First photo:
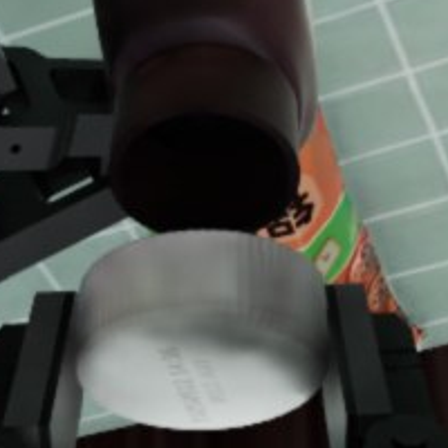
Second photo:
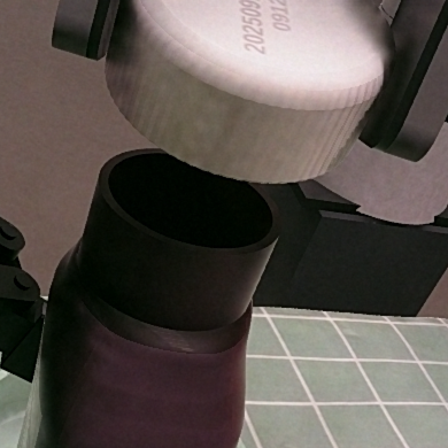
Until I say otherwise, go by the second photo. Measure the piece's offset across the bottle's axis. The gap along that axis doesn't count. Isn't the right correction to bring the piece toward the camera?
No

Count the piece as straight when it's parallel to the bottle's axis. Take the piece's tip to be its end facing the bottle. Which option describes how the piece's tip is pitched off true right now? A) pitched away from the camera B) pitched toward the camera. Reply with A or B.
A

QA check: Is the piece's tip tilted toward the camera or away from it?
The tip is tilted 12° away from the camera.

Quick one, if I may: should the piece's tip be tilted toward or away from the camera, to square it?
Toward
